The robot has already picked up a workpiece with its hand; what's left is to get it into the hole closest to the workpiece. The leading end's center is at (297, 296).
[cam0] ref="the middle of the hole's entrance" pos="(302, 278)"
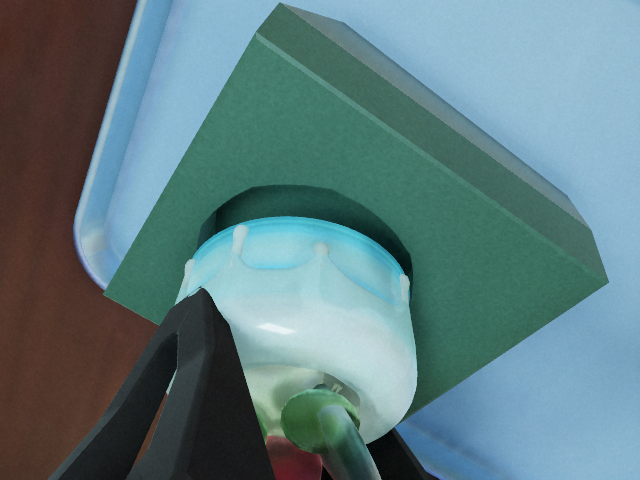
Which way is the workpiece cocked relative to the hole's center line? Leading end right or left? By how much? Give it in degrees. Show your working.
Leading end at (297, 296)
50 mm back along its center line: (278, 460)
If it were straight, that would be at (254, 443)
The difference has a component of 28.5 px right
At about 4.26 px/mm, that's 28.5 / 4.26 = 6.7 mm
Its back end leans asin(6.7 / 50) = 8° that way, so its leading end points left
Answer: 8 deg left
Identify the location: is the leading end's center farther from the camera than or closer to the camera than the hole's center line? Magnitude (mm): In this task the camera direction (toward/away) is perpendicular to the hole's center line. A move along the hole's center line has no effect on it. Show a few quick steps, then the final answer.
Leading end at (297, 296), hole at (302, 278)
Gap along the axis ≈ 8.8 mm
Pushed straight in, it lands at (303, 277)
Its miss has a component of 1.0 px closer to the camera
Scale that way ≈ 2.36 px/mm
Offset = 1.0 / 2.36 = 0.4 mm
Answer: 0.4 mm closer
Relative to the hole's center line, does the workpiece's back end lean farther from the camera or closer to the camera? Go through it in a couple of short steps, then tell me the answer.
Leading end at (297, 296)
50 mm back along its center line: (278, 460)
If it were straight, that would be at (254, 443)
The difference has a component of 12.7 px farther from the camera
At about 2.31 px/mm, that's 12.7 / 2.31 = 5.5 mm
Its back end leans asin(5.5 / 50) = 6° that way, so its leading end points closer to the camera
Answer: farther
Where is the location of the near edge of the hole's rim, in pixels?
(328, 188)
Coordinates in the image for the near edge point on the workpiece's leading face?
(322, 218)
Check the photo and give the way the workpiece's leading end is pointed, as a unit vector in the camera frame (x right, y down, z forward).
[0.06, -0.71, 0.70]
